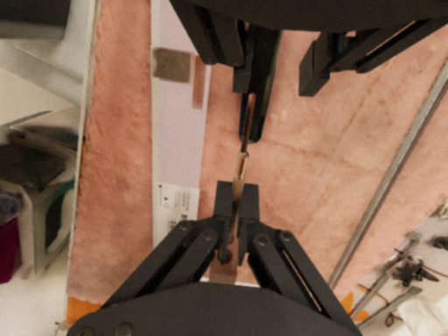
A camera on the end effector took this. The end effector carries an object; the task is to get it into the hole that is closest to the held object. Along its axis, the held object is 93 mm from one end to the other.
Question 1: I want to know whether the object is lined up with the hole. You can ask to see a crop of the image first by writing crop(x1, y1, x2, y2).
crop(180, 190, 280, 290)
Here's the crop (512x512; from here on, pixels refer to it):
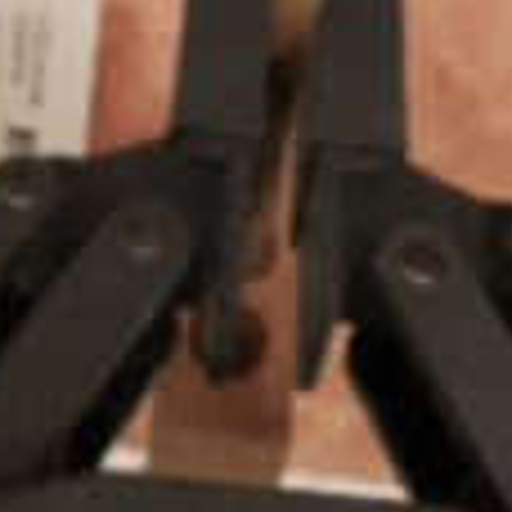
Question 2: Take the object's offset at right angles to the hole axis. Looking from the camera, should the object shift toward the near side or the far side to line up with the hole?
Far side
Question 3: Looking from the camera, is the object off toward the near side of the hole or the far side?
Near side
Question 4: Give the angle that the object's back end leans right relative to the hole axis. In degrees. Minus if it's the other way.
0
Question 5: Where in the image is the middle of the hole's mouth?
(228, 338)
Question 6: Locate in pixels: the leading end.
(247, 253)
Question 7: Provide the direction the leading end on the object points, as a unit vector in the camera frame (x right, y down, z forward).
[-0.08, 0.72, 0.69]
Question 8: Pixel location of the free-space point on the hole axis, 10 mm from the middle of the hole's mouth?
(234, 303)
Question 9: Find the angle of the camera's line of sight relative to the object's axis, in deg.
30
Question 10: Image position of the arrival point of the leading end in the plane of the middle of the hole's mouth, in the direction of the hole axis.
(227, 361)
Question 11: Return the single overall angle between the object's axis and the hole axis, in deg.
0
